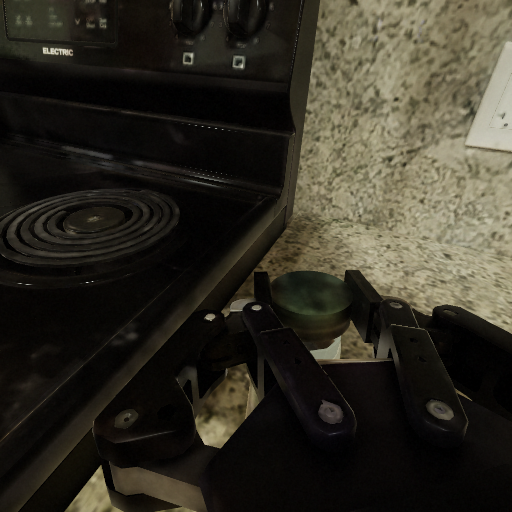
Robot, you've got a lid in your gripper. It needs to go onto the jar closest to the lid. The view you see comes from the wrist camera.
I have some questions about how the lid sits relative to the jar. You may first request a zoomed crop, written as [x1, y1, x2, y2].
[230, 260, 380, 410]
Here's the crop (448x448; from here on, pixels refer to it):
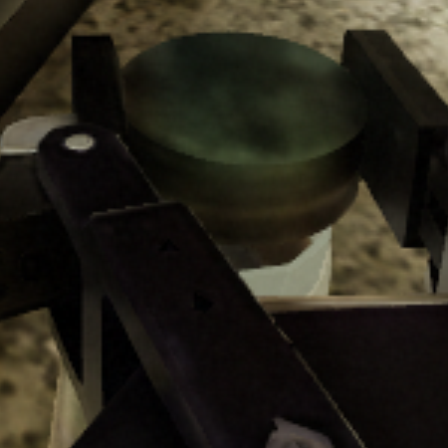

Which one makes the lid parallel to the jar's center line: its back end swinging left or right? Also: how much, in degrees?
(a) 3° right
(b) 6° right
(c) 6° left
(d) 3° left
b

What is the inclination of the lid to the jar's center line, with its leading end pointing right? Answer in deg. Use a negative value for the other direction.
6

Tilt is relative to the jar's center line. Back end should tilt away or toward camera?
toward

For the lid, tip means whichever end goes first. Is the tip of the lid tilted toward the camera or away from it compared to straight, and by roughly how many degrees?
Toward the camera, 8°

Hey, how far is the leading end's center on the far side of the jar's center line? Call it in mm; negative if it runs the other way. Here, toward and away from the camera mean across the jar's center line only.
2.1
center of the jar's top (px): (225, 190)
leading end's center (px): (232, 163)
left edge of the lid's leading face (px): (110, 146)
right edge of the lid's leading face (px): (362, 182)
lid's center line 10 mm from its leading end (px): (235, 116)
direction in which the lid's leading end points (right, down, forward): [0.01, 0.91, 0.41]
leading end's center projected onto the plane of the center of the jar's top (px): (228, 182)
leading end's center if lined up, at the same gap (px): (229, 171)
